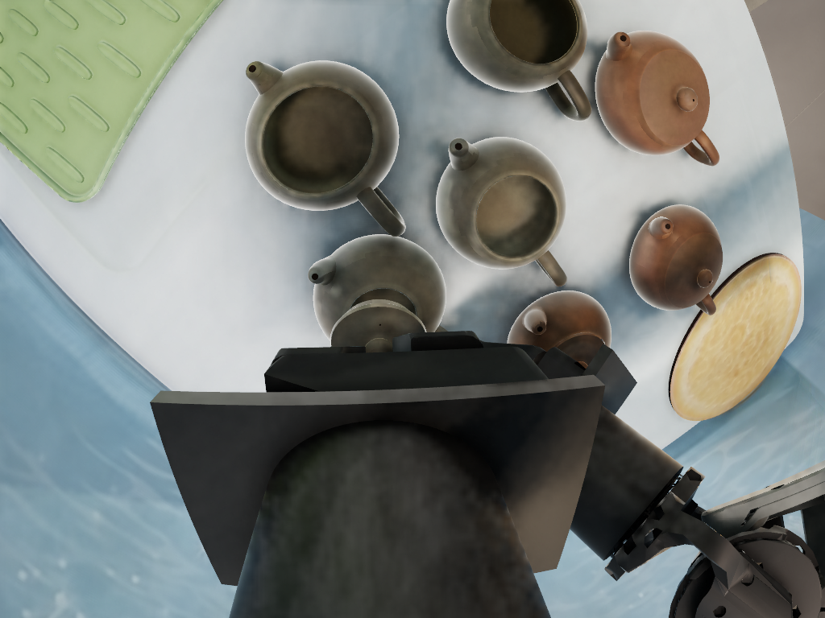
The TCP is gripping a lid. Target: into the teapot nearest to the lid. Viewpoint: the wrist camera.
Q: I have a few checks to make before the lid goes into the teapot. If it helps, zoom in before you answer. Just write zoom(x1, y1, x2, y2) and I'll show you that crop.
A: zoom(300, 190, 480, 370)
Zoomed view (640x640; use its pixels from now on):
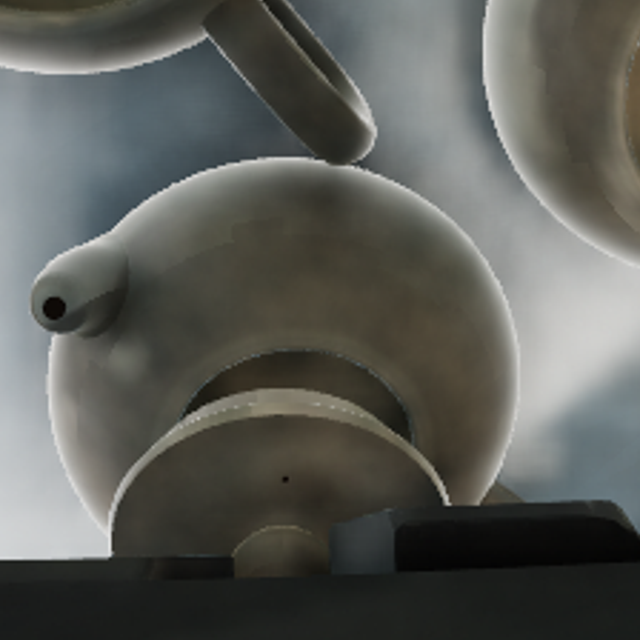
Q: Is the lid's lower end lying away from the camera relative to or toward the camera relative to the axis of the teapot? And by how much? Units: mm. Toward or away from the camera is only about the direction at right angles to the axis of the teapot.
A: 16.0 mm toward
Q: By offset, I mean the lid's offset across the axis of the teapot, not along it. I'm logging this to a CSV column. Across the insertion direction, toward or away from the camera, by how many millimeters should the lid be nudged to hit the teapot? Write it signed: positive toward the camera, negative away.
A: -16.0
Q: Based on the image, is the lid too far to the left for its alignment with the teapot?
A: Yes
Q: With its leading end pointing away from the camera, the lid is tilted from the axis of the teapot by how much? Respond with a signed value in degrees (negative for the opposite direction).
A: -10
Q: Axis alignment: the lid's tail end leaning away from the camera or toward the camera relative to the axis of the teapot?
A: away
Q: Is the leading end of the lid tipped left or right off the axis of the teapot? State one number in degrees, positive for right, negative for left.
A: +2
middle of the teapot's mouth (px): (293, 463)
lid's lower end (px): (278, 492)
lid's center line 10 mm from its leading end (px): (280, 543)
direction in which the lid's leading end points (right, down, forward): [-0.09, -0.63, 0.77]
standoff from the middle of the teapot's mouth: 33.6 mm
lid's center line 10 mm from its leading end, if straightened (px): (281, 533)
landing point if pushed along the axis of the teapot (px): (268, 376)
